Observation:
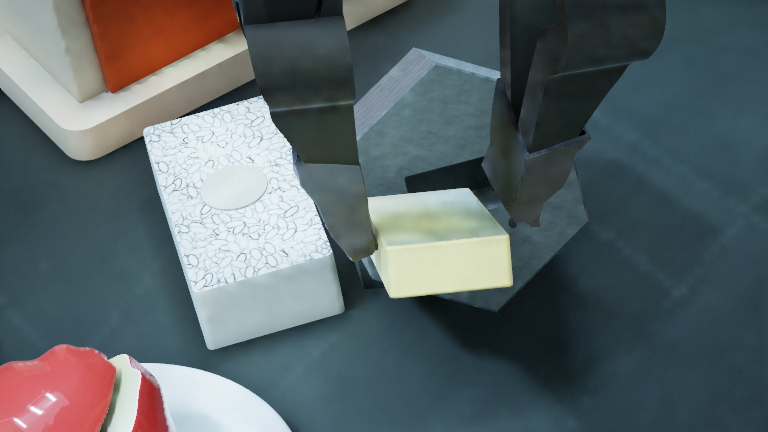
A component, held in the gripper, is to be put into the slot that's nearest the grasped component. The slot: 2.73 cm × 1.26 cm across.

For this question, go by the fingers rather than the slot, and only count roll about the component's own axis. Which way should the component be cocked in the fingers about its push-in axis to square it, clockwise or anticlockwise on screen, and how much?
anticlockwise, 2°

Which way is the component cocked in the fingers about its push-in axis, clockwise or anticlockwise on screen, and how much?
clockwise, 2°

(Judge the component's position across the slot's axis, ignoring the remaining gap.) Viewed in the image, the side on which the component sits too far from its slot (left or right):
Left

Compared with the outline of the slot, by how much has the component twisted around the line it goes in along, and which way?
Clockwise, 9°.

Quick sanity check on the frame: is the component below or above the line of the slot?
Below

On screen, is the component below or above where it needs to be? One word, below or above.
below

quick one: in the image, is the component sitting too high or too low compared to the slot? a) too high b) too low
b
